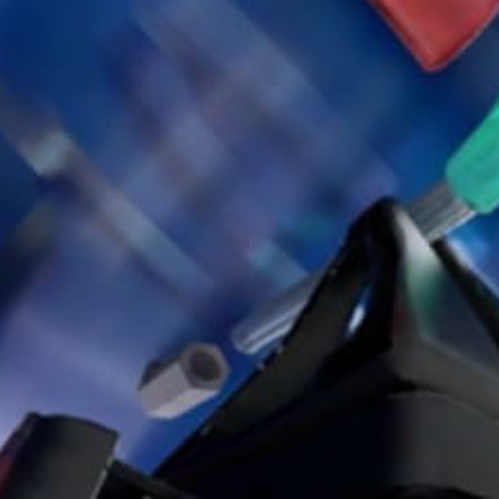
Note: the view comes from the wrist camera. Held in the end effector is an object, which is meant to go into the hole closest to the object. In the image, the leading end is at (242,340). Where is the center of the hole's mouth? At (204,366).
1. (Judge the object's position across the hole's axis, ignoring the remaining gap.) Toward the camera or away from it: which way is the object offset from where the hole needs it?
Away

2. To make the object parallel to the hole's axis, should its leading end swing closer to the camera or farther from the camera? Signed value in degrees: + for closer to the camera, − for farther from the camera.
2

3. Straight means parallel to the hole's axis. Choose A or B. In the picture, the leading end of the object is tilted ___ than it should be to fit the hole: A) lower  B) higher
B
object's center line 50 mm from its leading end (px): (335,279)
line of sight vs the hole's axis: 32°
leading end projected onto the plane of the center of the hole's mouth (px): (214,360)
